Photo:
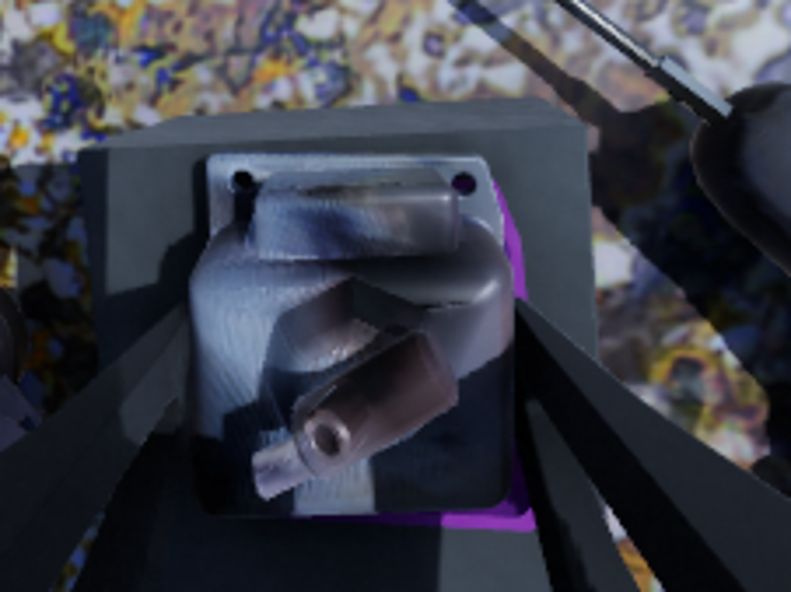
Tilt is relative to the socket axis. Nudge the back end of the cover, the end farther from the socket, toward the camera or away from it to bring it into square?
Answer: Away from it
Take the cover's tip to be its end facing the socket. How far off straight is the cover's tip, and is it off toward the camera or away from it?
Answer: 2.1°, away from the camera
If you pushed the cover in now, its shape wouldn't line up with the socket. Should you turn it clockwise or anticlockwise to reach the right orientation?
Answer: Turn it anticlockwise.
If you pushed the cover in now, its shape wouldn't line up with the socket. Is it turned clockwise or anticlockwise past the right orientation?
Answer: It's turned clockwise past it.
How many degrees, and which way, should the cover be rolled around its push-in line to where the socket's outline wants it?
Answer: 5.1° counterclockwise.
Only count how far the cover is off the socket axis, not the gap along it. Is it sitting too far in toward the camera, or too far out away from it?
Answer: Too far in toward the camera
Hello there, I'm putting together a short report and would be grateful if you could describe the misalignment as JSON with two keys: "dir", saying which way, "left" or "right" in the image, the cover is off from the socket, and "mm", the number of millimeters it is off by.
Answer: {"dir": "left", "mm": 6.2}
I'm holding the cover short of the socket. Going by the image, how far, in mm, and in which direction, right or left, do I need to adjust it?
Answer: 6.2 mm, right
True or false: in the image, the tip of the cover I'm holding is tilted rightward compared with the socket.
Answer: False
